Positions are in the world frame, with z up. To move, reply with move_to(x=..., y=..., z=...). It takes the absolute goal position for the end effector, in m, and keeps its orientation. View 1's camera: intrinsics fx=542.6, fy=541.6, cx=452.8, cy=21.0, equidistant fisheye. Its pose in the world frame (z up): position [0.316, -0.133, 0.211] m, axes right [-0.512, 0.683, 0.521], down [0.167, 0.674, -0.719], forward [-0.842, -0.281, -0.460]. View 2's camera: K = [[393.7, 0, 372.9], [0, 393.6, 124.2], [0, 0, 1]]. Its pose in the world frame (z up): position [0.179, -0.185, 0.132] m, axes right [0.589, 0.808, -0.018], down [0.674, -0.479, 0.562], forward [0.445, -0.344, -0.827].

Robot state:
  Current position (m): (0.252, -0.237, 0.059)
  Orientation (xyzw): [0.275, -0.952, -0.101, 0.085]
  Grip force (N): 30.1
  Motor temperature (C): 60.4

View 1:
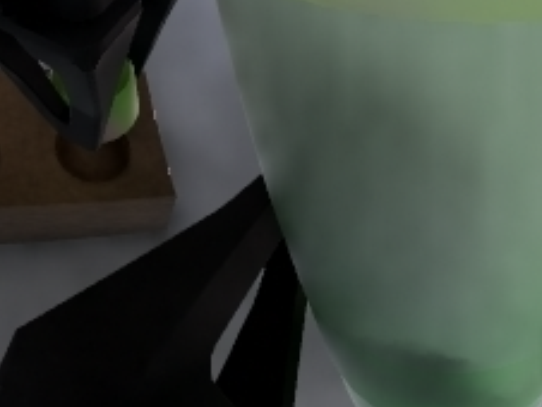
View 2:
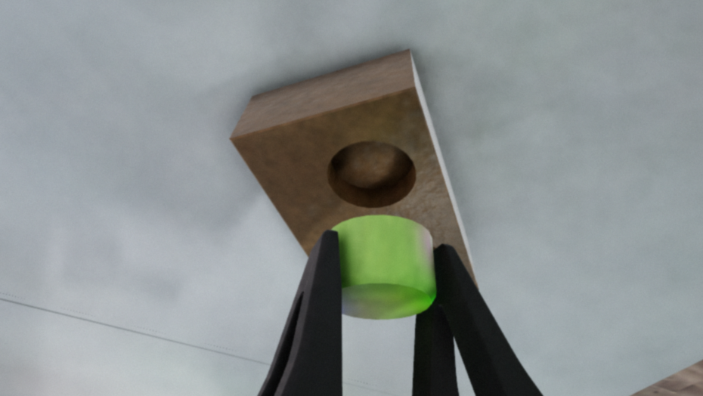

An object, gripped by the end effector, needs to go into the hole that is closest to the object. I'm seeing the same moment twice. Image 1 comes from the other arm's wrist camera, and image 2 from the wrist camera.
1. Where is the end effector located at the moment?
(0.252, -0.237, 0.059)
